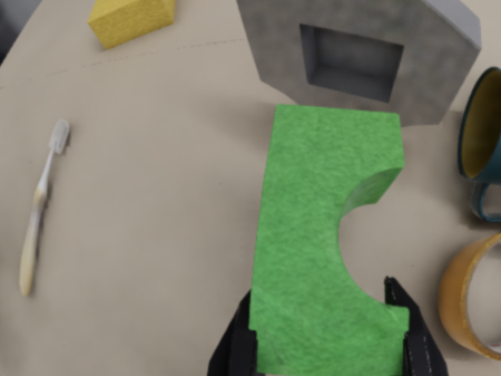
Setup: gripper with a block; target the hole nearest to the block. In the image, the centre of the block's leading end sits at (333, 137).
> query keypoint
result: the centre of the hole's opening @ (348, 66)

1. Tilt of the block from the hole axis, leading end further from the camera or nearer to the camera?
Further
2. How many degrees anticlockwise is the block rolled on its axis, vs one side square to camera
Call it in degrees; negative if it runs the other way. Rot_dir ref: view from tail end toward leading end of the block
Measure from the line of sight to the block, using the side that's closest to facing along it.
-3
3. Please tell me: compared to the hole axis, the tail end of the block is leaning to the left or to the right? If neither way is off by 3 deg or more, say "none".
Right
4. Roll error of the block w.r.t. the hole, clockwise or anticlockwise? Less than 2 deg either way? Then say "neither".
Clockwise
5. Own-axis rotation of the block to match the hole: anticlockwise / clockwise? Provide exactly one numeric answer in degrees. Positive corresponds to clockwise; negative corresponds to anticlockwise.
-4
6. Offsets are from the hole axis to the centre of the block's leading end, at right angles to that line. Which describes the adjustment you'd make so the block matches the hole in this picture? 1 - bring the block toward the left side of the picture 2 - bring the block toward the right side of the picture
1
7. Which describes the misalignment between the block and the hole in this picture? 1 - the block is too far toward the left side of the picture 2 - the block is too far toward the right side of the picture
2
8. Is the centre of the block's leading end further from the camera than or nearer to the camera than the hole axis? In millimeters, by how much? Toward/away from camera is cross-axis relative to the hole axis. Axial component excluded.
Further, 2.9 mm
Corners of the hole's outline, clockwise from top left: (299, 23), (404, 45), (389, 103), (306, 83)
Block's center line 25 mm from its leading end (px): (331, 187)
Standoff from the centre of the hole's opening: 40.2 mm
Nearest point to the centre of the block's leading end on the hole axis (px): (326, 131)
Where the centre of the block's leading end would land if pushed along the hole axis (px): (355, 72)
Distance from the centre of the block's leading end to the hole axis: 5.1 mm
